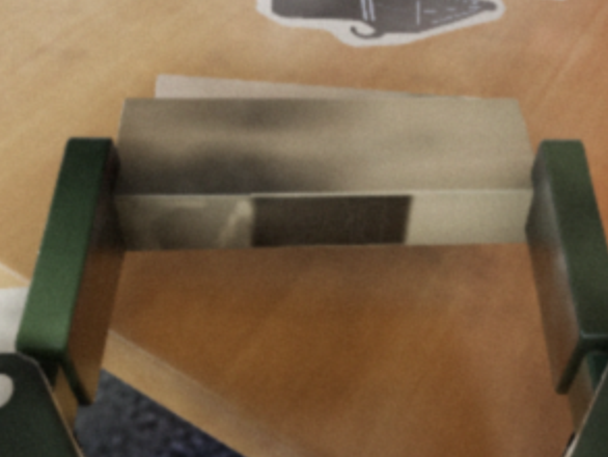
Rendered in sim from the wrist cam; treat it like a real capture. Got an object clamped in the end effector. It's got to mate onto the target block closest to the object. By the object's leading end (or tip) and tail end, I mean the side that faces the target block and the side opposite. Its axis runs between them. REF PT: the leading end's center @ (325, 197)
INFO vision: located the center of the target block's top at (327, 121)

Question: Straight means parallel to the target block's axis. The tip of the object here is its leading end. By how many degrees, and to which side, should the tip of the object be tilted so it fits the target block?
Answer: 4.6° to the left
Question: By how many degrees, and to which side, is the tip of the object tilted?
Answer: 4.6° to the right
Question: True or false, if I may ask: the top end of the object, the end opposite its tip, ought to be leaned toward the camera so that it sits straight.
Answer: False
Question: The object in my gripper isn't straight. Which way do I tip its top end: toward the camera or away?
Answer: Away from the camera.
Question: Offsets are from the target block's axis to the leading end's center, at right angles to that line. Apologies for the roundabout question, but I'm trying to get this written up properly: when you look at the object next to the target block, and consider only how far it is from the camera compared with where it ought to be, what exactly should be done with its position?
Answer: Move it farther from the camera
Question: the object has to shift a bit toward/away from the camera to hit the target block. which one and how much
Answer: away, 28.3 mm
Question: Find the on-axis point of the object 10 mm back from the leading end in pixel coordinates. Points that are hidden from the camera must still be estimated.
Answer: (328, 160)
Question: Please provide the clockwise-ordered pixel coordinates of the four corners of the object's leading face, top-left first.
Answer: (130, 152), (504, 150), (530, 244), (114, 253)
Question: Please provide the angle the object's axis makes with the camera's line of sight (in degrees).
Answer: 42.1
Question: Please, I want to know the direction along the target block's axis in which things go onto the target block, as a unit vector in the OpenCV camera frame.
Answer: [-0.18, 0.77, 0.61]
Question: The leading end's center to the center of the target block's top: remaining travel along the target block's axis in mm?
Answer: 6.2 mm
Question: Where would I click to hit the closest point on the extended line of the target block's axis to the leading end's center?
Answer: (331, 99)
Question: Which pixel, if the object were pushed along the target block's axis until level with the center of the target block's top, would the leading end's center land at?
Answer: (321, 219)
